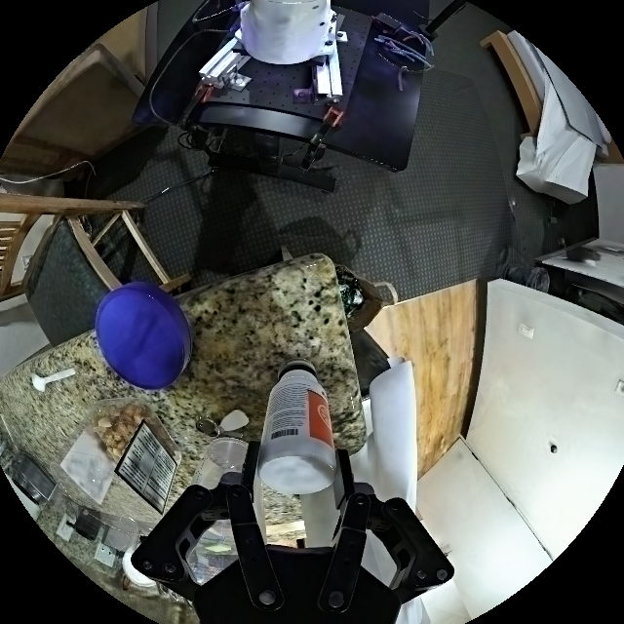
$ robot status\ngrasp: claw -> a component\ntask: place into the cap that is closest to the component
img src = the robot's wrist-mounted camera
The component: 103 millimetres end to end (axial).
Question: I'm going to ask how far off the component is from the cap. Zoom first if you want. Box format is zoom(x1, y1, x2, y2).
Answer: zoom(200, 350, 400, 550)
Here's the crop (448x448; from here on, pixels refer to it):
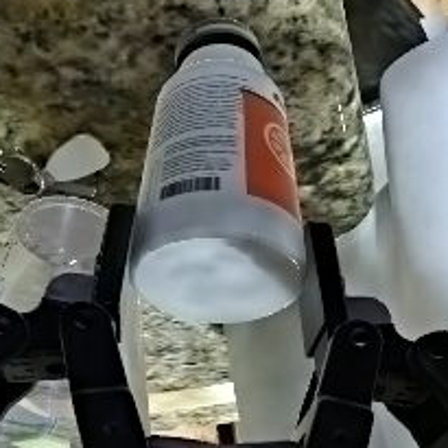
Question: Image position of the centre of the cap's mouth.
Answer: [219, 69]
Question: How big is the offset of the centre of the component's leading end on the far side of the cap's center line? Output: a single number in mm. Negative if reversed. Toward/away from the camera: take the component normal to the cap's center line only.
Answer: -3.2
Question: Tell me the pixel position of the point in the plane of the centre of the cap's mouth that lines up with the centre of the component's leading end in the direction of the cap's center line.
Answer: [218, 63]
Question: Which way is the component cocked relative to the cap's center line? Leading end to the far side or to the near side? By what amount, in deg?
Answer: 1° to the far side
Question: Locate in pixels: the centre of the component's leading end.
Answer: [221, 80]
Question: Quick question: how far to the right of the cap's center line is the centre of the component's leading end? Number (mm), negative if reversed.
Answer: 0.0
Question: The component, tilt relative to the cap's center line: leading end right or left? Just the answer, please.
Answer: right
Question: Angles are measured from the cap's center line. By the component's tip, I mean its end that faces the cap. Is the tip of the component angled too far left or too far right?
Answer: Too far right
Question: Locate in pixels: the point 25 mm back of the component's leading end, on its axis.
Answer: [220, 116]
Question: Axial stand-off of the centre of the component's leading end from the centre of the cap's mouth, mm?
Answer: 12.7 mm
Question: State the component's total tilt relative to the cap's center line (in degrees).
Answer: 6
